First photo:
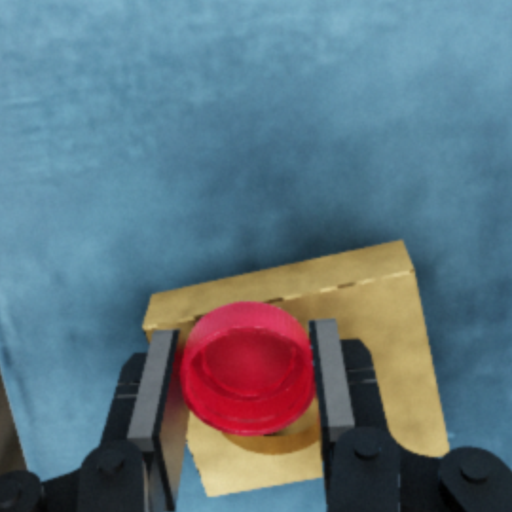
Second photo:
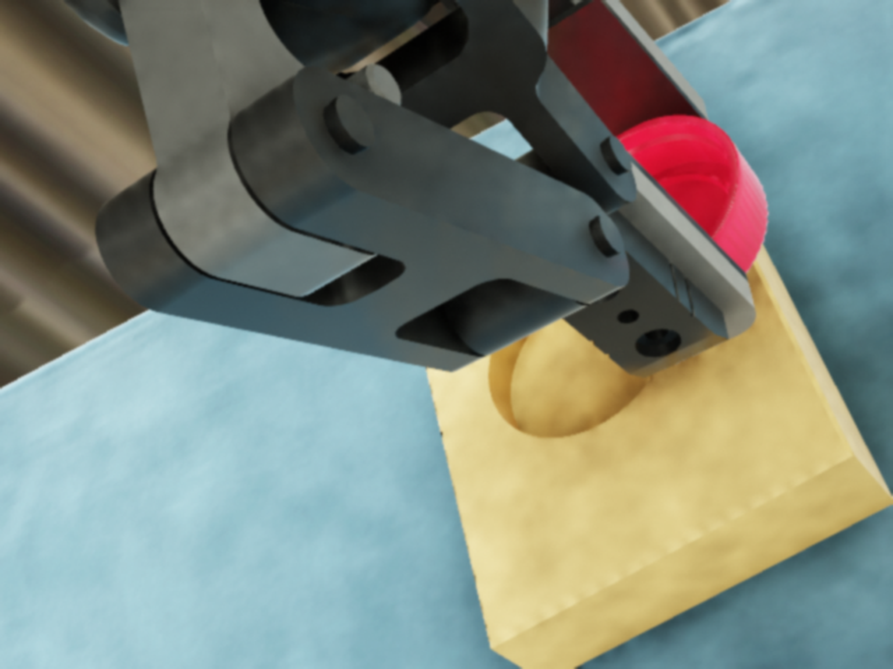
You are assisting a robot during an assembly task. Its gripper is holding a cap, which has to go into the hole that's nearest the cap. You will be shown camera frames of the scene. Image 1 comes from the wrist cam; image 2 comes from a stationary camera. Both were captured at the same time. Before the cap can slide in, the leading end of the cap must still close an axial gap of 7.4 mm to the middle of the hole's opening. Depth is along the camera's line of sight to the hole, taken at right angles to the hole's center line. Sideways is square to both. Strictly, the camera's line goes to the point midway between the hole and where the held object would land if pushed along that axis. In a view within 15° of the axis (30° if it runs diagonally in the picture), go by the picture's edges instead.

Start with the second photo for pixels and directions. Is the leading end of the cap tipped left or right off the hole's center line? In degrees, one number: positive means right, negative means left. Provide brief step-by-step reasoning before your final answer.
Leading end at (677, 242)
10 mm back along its center line: (647, 209)
If it were straight, that would be at (648, 208)
The difference has a component of 1.4 px left
At about 6.5 px/mm, that's 1.4 / 6.5 = 0.2 mm
Its tail end leans asin(0.2 / 10) = 1° that way, so its leading end points right
Answer: 1
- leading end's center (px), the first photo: (248, 352)
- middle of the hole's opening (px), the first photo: (273, 405)
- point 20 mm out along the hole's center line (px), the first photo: (273, 460)
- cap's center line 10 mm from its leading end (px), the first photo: (248, 378)
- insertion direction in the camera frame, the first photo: [0.03, -0.39, 0.92]
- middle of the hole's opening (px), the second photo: (576, 343)
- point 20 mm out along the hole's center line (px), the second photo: (512, 282)
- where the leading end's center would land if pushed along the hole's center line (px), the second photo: (698, 266)
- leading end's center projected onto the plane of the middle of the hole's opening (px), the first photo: (249, 334)
